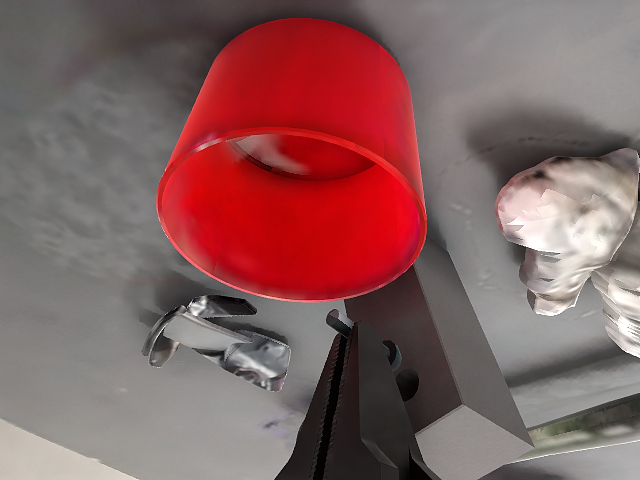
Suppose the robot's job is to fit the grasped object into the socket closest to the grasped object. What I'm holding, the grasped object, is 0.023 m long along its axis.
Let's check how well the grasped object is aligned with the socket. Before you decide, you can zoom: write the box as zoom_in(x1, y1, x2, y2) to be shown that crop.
zoom_in(260, 280, 460, 480)
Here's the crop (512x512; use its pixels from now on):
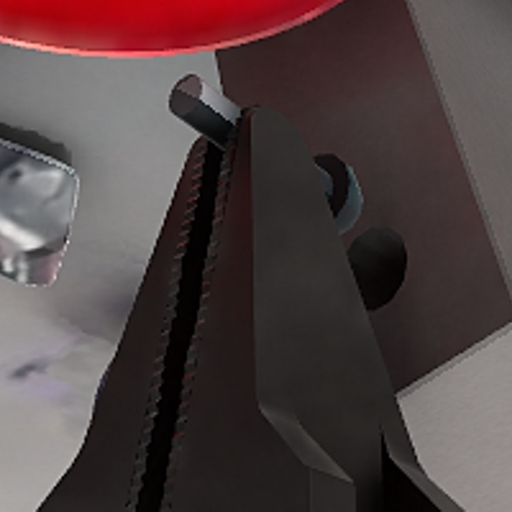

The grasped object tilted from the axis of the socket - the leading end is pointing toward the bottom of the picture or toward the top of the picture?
Down

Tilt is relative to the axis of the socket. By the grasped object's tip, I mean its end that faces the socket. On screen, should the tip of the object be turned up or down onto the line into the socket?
up

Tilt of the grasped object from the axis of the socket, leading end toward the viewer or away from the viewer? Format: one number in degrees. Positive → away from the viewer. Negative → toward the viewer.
0

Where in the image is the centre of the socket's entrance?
(373, 268)

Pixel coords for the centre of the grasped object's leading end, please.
(342, 210)

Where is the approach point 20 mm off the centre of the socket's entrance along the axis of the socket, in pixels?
(224, 181)

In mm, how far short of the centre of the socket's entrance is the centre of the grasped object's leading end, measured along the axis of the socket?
6.8 mm

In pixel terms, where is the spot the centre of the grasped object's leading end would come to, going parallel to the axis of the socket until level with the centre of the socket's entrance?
(390, 239)
